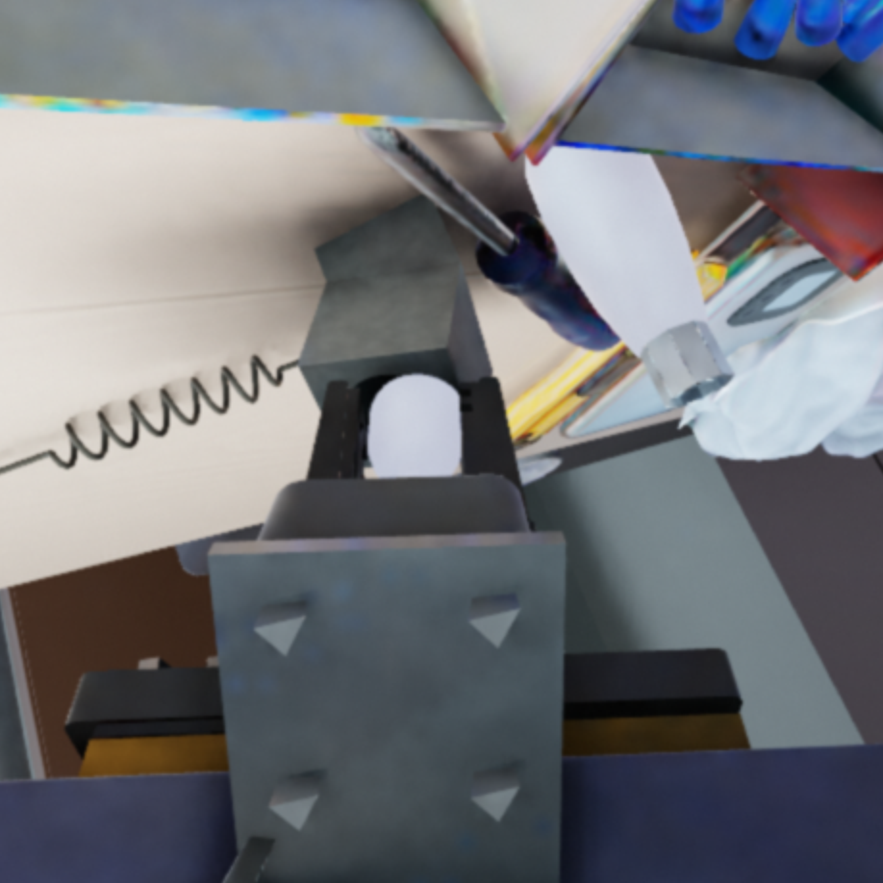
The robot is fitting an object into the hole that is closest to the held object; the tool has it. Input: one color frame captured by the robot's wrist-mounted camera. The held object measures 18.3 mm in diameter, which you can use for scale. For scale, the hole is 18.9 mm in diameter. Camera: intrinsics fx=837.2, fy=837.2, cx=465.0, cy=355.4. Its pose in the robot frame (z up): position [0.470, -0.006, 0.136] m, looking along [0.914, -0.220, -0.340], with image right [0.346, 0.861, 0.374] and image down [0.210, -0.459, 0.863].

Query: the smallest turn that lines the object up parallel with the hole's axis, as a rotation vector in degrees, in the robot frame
[6, 5, 6]
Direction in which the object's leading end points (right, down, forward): [0.01, -0.55, 0.84]

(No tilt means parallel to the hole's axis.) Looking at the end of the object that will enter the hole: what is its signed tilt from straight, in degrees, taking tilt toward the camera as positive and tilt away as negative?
-9°

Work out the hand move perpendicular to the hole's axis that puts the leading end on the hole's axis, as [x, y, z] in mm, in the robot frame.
[0.3, -5.6, -1.3]
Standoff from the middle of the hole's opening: 2.5 mm
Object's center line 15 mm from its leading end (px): (413, 463)

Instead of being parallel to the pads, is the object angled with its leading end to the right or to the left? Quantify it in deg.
Right, 3°

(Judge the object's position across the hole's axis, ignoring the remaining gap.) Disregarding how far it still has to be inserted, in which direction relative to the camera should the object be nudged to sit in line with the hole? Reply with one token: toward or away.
away
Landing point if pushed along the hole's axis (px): (420, 403)
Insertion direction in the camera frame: [0.09, -0.66, 0.75]
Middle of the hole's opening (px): (394, 410)
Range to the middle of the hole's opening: 16.6 cm
